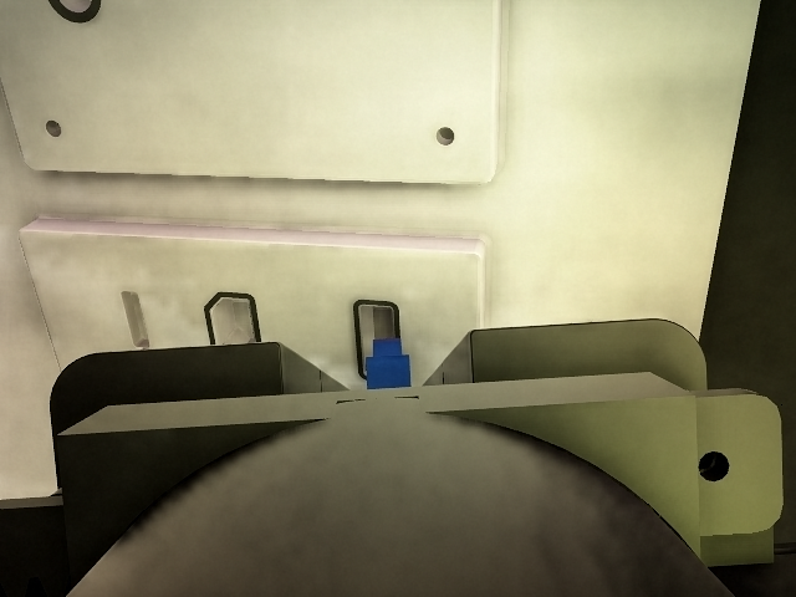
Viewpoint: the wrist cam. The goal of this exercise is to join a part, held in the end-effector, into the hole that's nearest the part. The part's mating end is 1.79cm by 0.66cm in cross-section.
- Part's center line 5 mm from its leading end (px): (389,382)
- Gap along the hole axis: 4.7 mm
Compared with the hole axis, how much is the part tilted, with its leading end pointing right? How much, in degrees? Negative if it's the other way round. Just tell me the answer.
-13
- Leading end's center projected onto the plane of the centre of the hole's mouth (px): (392,359)
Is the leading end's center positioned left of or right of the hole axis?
Right
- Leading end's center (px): (388,370)
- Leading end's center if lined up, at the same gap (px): (373,352)
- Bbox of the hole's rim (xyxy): [360, 306, 395, 376]
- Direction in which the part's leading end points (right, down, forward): [-0.04, -0.47, 0.88]
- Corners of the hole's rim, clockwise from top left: (360,306), (391,308), (395,376), (365,374)
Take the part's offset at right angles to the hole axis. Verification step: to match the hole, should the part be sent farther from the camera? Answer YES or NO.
NO
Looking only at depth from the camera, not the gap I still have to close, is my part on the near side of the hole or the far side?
It's on the far side.
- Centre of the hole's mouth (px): (378,342)
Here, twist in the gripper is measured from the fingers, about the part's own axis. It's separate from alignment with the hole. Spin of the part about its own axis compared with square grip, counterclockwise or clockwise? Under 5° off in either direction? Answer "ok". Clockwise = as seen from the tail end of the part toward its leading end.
ok
